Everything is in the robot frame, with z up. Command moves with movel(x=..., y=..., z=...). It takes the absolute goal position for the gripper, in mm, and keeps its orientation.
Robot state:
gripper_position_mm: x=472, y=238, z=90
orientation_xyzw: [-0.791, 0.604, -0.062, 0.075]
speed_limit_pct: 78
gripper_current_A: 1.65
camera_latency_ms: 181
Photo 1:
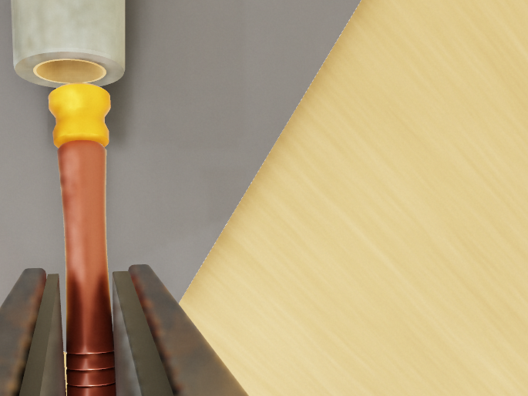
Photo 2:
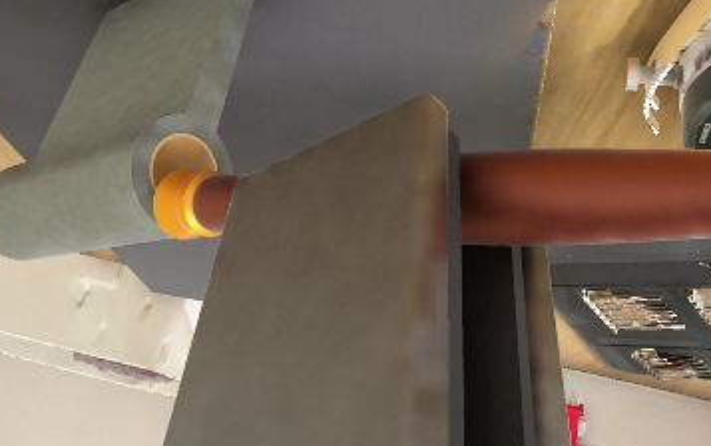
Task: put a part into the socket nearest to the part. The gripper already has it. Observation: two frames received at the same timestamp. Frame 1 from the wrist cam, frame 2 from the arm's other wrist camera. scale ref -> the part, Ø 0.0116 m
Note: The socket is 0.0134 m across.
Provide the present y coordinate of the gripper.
238 mm
